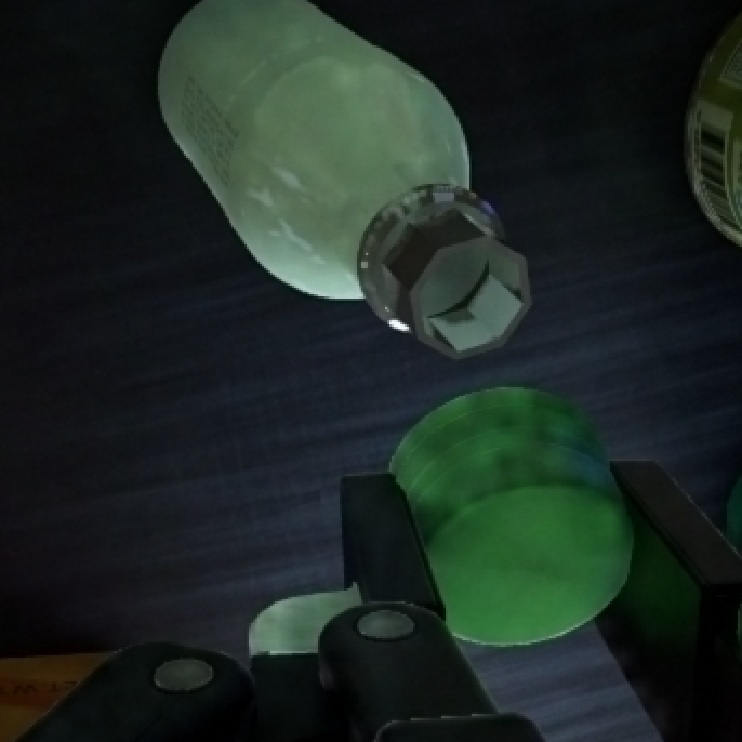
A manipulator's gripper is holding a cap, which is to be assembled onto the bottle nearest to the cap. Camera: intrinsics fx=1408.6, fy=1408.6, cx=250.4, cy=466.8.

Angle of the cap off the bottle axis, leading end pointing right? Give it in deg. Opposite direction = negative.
9

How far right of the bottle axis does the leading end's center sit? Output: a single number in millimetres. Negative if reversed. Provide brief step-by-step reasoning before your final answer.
Leading end at (491,467), bottle at (471,298)
Gap along the axis ≈ 55.2 mm
Pushed straight on, it lands at (360,306)
Its miss has a component of 110.9 px left
Scale that way ≈ 6.17 px/mm
Offset = 110.9 / 6.17 = 18.0 mm
Answer: -18.0

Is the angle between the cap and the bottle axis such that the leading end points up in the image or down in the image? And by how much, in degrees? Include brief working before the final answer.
Leading end at (491,467)
10 mm back along its center line: (508,521)
If it were straight, that would be at (523,507)
The difference has a component of 14.7 px down in the image
At about 7.69 px/mm, that's 14.7 / 7.69 = 1.9 mm
Its tail end leans asin(1.9 / 10) = 11° that way, so its leading end points up in the image
Answer: up, 11°

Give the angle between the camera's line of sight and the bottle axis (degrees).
30°

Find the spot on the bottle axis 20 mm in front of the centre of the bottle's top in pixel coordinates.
(520,346)

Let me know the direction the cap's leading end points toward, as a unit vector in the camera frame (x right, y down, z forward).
[-0.07, -0.62, 0.78]

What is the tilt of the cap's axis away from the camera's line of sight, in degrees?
41°

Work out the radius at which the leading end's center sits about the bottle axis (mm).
18.0 mm
